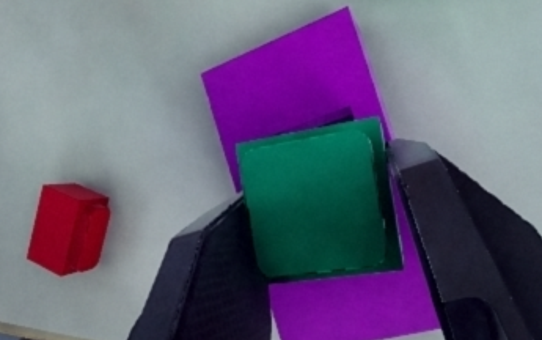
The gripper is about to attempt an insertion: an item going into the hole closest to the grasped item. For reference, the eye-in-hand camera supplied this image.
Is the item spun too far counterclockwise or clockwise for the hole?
Clockwise
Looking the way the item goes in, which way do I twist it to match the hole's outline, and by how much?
Counterclockwise, 8°
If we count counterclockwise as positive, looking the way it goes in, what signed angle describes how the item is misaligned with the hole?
-8°
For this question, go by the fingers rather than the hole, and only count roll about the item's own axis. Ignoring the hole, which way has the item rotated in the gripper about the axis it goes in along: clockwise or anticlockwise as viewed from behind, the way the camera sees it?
clockwise
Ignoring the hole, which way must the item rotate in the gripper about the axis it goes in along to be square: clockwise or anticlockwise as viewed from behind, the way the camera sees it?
anticlockwise
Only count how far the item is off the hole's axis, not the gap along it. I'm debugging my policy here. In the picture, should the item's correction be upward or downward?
Upward
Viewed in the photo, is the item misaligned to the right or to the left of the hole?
Right
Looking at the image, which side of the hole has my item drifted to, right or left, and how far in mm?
Right, 8 mm
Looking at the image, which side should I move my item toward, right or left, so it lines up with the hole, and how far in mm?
Left, 8 mm
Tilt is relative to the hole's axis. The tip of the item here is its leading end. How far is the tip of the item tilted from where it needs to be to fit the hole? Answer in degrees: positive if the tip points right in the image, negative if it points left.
-4°
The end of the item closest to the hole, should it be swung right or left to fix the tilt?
It should be swung right.
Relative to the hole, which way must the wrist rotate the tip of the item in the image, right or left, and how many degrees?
Right, 4 degrees
